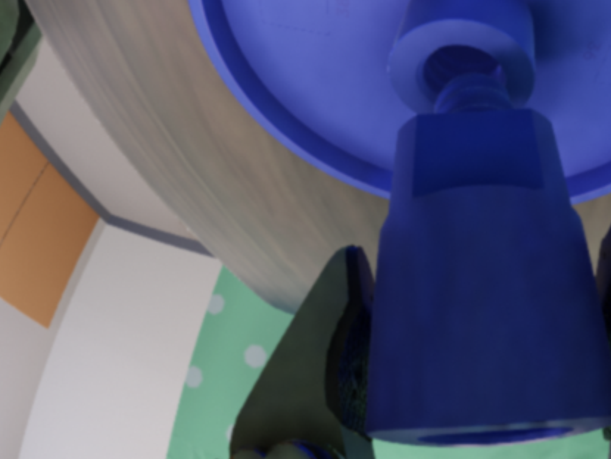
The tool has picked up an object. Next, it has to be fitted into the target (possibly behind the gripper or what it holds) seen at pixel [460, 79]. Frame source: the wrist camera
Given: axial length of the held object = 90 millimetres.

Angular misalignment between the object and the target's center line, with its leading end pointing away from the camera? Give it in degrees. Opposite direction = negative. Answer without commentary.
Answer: 4

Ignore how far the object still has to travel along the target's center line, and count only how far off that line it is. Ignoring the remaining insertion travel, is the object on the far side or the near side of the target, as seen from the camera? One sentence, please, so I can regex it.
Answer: It is on the far side.

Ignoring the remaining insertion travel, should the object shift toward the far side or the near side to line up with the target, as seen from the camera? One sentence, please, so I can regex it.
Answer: It should shift toward the near side.

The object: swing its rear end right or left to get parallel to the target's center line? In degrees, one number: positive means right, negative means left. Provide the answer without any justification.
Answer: -6

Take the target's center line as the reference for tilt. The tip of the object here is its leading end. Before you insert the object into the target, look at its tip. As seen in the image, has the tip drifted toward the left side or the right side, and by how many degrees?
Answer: The left side, 6 degrees

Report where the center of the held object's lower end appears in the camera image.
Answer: (472, 94)

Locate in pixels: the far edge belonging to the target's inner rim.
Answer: (457, 109)

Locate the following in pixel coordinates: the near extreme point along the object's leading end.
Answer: (475, 70)

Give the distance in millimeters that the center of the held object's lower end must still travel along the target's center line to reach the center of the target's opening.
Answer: 4 mm

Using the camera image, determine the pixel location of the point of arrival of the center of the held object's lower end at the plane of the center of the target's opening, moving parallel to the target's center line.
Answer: (473, 85)

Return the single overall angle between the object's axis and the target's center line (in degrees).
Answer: 8
